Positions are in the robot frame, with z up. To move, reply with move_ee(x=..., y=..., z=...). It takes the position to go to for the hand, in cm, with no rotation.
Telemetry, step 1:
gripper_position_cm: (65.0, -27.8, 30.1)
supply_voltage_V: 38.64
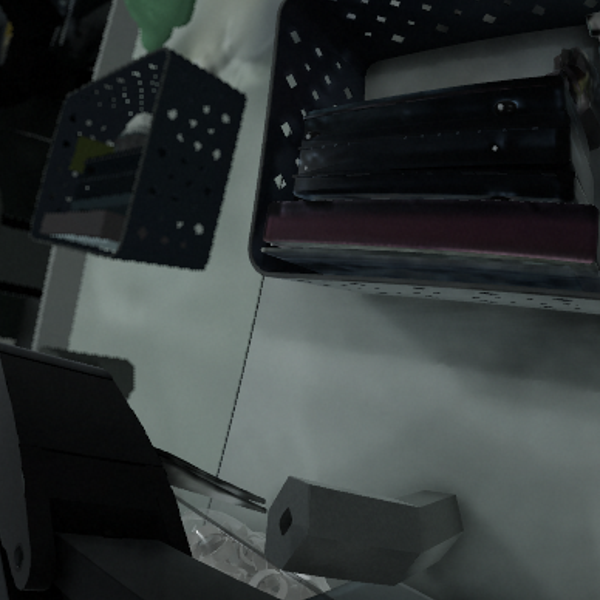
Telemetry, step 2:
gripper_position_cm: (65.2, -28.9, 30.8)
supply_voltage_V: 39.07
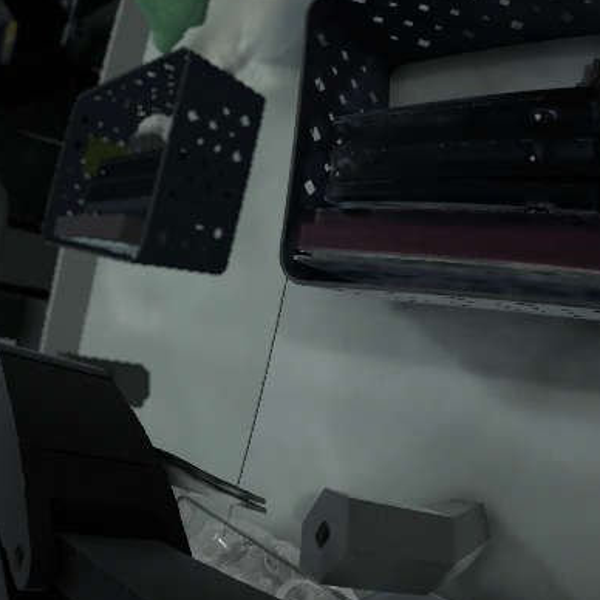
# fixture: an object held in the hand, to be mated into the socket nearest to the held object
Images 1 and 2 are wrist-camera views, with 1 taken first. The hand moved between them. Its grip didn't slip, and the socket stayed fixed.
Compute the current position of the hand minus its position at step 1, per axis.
(0.2, -1.1, 0.7)
